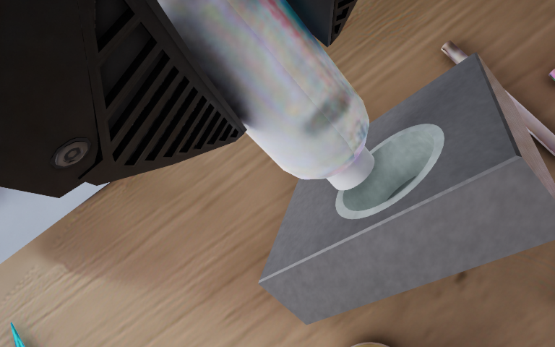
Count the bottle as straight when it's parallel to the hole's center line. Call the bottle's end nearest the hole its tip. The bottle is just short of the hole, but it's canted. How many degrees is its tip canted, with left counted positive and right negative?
+2.1°
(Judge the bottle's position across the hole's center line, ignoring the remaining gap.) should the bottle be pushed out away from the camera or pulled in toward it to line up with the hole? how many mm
pulled in toward the camera, 7 mm
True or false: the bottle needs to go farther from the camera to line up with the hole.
False
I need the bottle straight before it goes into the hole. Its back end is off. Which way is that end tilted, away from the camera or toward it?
Toward the camera.
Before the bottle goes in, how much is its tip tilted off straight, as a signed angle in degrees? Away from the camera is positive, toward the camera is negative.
+10.4°
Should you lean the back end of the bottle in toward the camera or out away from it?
away
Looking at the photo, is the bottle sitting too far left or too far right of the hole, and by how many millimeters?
Too far left, 7 mm
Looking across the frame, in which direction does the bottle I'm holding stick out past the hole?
To the left.
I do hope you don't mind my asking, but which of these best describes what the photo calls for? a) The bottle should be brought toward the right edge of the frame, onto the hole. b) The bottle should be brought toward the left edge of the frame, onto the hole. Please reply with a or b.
a
